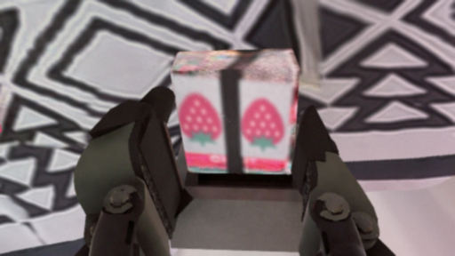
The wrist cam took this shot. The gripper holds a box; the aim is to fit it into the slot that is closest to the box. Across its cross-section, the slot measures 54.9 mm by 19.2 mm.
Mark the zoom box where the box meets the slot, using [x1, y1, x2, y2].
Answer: [130, 0, 380, 250]
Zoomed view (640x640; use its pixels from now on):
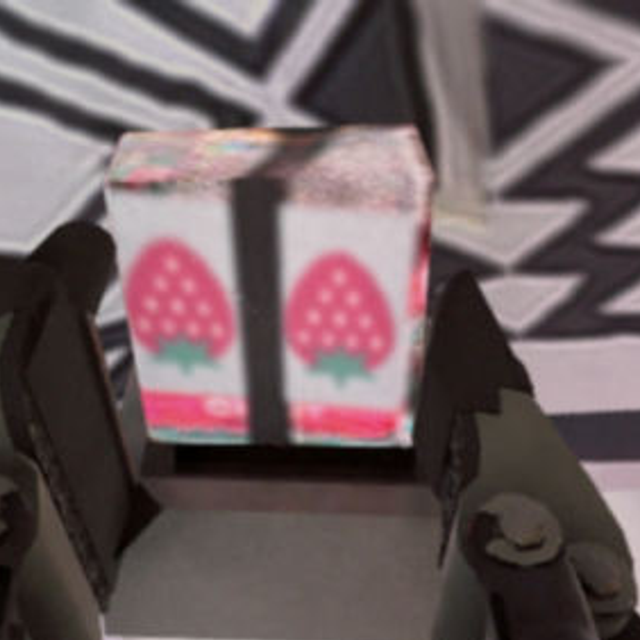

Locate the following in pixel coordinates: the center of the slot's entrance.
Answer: [299, 446]

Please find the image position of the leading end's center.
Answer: [281, 414]

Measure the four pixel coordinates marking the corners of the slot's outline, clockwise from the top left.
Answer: [173, 414], [422, 422], [439, 481], [163, 472]

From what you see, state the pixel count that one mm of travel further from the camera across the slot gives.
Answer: 3.0

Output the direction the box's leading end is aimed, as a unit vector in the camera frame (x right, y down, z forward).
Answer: [-0.01, 0.79, 0.62]

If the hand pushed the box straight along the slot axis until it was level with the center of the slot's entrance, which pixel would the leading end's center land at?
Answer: [280, 439]

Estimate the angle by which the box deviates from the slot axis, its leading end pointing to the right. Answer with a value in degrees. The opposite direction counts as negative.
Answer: 0

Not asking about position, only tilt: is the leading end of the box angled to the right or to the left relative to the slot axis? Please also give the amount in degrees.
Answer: 0°

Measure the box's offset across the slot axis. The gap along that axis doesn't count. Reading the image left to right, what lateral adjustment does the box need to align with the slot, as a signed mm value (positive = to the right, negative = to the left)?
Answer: +4.2 mm

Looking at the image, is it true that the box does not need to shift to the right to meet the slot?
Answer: No

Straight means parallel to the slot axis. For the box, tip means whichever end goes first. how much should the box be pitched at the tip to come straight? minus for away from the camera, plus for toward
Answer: +8°

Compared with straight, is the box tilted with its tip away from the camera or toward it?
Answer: It's tilted with its tip away from the camera.

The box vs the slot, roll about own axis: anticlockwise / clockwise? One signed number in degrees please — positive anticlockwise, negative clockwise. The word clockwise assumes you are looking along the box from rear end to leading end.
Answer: 0
